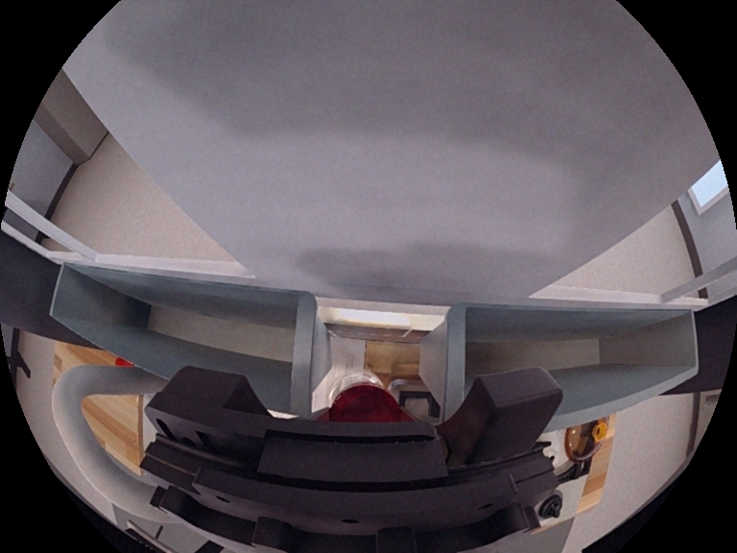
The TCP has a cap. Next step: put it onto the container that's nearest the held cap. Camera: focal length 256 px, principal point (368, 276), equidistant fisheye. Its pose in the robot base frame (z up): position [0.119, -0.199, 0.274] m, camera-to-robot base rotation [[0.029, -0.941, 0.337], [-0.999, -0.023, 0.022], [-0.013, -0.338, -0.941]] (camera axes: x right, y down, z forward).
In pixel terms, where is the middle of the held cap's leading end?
(365, 413)
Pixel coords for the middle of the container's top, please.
(355, 403)
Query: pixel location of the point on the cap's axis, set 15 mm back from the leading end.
(365, 419)
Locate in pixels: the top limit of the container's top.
(355, 376)
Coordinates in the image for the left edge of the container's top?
(327, 402)
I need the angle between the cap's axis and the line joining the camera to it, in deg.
14°
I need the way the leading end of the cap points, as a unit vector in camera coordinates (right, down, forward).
[0.00, 0.29, 0.96]
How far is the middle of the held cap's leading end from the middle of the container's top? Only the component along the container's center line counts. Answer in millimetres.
Hard to tell from nearly end-on: about 0 to 17 mm. A look from the side would help.
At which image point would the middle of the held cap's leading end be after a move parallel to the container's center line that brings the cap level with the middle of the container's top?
(365, 412)
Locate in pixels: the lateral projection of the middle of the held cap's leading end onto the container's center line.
(354, 404)
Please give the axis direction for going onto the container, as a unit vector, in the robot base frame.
[0.00, 0.00, -1.00]
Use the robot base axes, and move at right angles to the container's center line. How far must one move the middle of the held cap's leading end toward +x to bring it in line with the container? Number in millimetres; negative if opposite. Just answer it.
+6.2
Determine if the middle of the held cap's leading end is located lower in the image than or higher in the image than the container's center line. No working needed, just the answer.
Lower
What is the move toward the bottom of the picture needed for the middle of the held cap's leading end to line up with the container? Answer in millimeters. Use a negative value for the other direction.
-6.4
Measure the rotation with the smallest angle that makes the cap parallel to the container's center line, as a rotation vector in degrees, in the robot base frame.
[-1, 3, 0]
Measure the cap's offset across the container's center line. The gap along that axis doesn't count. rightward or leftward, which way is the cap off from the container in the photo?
rightward
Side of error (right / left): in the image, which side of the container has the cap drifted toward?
Right
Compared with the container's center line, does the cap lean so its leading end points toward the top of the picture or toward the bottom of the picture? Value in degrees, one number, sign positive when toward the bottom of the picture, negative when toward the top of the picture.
-3
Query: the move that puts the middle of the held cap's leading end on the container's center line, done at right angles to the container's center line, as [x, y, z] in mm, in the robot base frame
[6.2, 6.9, 0.0]
